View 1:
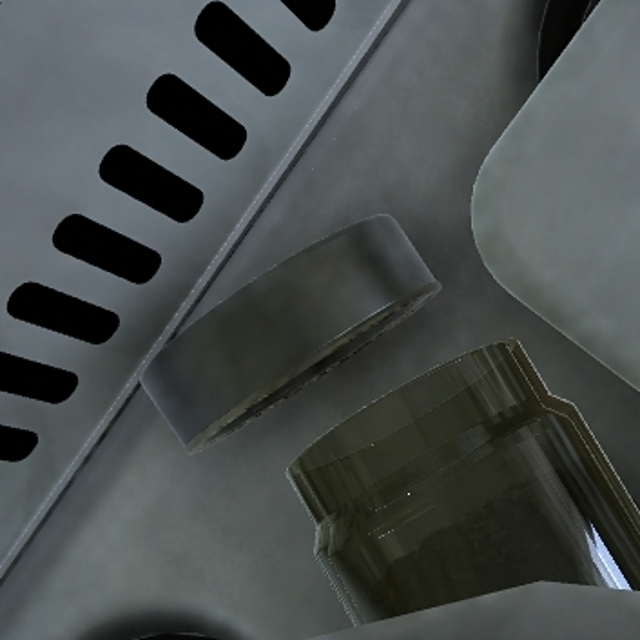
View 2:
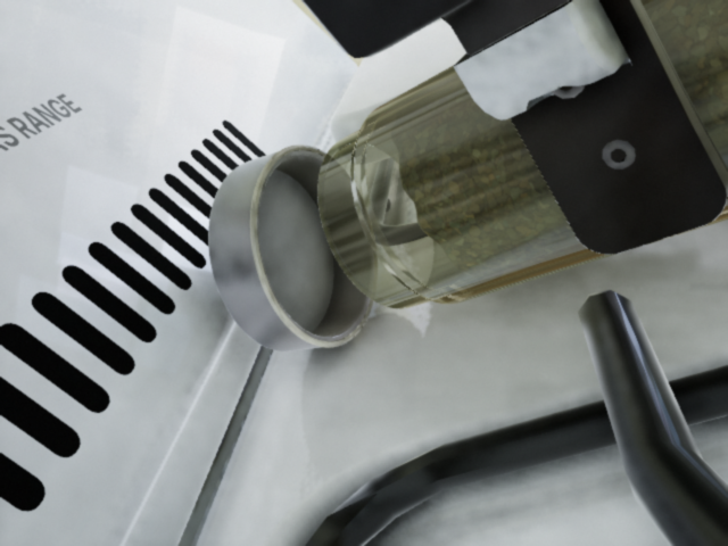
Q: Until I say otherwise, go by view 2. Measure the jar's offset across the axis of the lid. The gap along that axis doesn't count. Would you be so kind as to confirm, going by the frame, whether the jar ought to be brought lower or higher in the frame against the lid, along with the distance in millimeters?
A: Lower, 2 mm
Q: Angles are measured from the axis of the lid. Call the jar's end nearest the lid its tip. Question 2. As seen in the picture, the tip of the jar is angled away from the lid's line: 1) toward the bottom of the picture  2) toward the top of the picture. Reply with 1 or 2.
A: 1
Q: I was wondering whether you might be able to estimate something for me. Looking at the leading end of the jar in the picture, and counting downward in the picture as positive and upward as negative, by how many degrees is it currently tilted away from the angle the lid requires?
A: +8°
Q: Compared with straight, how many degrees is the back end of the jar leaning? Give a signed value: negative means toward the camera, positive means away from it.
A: -6°
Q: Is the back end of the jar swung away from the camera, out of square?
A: No
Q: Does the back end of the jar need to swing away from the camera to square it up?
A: Yes
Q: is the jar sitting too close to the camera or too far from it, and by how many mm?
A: too far from the camera, 8 mm
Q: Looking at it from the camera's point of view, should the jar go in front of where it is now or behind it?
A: front
